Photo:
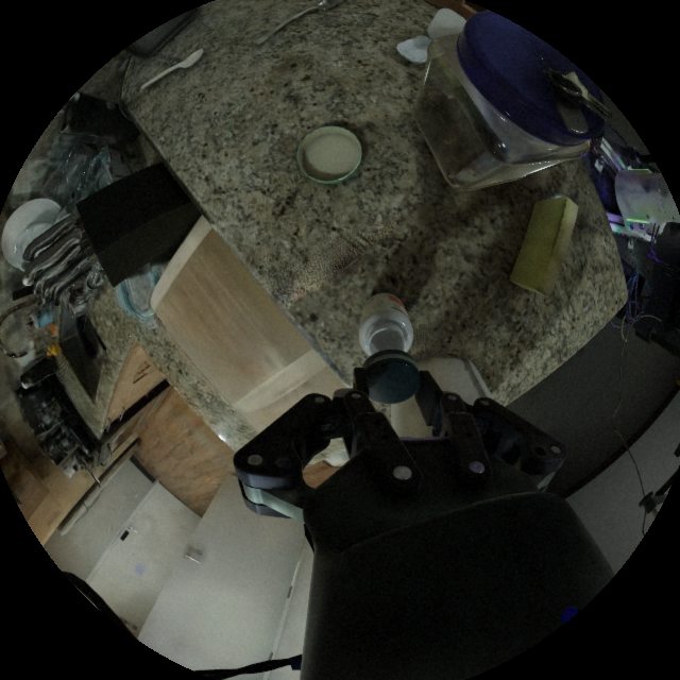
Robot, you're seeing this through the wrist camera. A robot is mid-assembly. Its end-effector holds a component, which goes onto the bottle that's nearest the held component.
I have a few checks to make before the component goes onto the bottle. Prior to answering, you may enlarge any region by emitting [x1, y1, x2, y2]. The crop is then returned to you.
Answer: [330, 290, 450, 410]
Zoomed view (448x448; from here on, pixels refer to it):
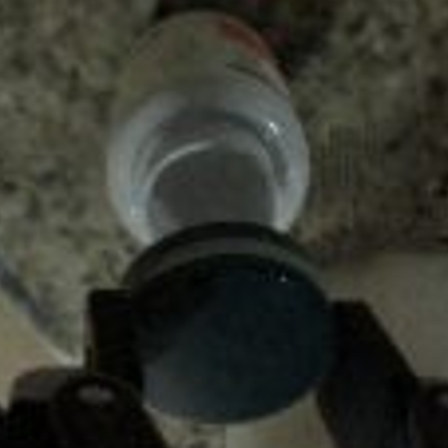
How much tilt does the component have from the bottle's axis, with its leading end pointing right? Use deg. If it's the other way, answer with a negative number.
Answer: -1
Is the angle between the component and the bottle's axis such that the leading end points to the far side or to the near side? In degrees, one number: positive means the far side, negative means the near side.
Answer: -14
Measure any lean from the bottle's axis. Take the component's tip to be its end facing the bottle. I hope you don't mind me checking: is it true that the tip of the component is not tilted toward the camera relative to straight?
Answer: No
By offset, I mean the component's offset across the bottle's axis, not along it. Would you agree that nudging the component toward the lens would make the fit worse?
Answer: No
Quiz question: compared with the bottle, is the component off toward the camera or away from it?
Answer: Away from it
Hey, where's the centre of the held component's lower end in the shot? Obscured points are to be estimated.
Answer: (220, 305)
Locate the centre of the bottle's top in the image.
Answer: (211, 209)
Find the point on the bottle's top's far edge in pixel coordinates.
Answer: (216, 273)
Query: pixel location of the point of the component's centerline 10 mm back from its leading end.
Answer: (225, 343)
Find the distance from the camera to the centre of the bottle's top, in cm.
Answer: 20.7 cm
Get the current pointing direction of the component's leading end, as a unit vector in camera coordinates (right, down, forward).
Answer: [0.08, -0.57, 0.82]
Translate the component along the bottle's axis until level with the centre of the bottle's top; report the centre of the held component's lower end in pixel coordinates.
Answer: (214, 222)
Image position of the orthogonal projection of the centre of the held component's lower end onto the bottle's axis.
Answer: (217, 290)
